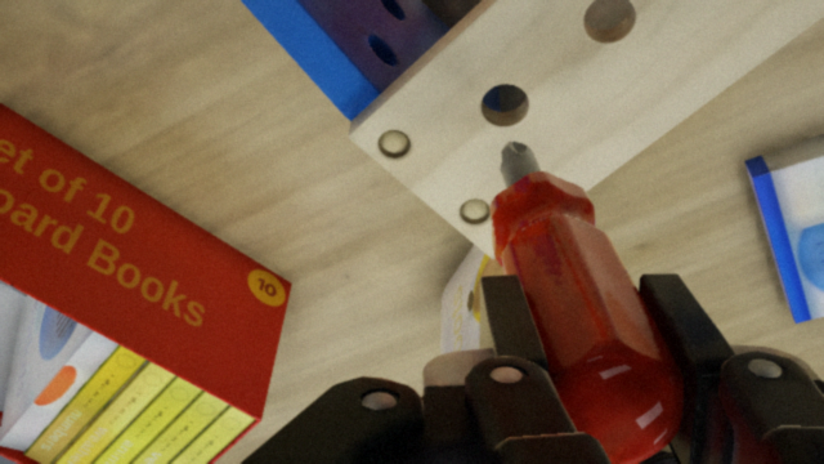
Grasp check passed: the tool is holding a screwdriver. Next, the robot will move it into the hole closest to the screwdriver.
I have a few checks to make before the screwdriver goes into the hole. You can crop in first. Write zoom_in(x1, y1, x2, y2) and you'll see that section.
zoom_in(420, 70, 600, 250)
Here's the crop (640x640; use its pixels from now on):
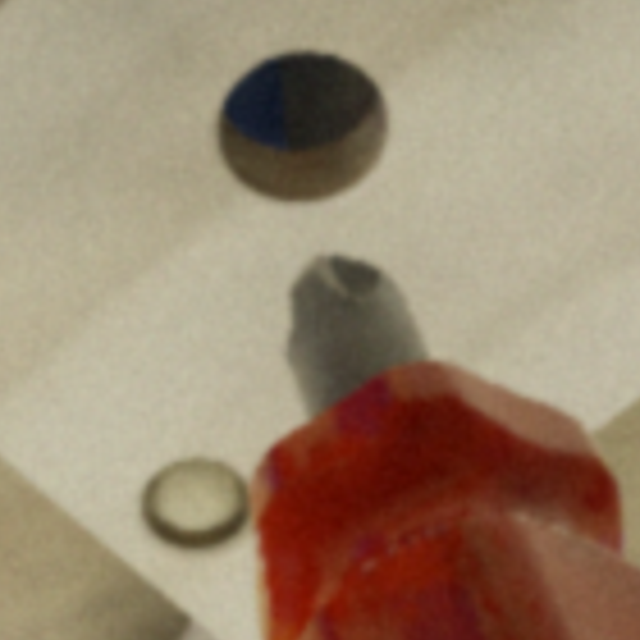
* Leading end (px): (326, 276)
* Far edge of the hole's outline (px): (310, 202)
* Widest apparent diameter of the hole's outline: 170 px
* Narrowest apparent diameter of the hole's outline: 147 px
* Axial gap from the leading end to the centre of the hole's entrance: 22 mm
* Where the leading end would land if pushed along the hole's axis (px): (313, 147)
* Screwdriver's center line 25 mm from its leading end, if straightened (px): (343, 448)
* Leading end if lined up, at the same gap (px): (315, 256)
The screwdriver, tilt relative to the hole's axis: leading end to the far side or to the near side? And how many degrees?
11.8° to the far side
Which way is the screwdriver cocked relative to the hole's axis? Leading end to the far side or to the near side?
Far side
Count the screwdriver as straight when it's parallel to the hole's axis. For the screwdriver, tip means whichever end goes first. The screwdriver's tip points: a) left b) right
a
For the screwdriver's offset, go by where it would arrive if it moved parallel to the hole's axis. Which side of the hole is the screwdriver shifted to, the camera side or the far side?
The far side, 2 mm.
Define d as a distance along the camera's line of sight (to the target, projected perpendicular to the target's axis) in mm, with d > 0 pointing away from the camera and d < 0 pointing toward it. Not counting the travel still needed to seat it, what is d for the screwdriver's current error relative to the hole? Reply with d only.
2
